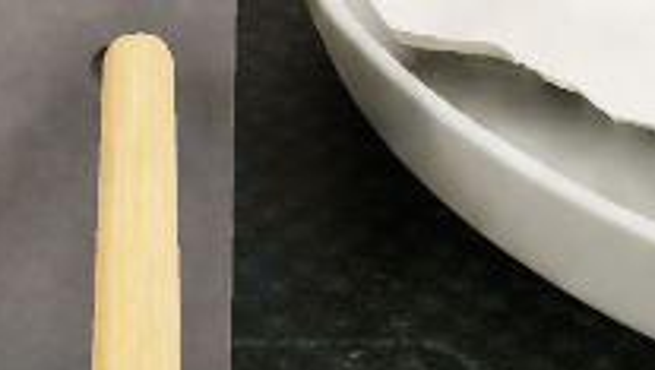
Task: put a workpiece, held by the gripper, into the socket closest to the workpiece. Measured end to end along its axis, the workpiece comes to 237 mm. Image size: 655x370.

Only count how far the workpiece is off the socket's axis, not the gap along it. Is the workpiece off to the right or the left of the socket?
It's off to the right.
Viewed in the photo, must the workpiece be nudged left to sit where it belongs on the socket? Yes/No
Yes
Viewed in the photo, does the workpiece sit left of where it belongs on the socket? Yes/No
No
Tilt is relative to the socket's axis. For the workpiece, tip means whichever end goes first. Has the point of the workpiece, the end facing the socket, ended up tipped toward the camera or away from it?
Toward the camera
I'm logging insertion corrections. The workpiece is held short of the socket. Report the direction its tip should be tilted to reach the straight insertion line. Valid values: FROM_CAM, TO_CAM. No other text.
FROM_CAM
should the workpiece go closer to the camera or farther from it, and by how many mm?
farther from the camera, 4 mm
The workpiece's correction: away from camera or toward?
Away from the camera.
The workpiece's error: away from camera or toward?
Toward the camera.
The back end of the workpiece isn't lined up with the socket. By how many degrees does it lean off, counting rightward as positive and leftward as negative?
-6°
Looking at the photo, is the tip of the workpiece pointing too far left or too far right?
It's pointing too far right.
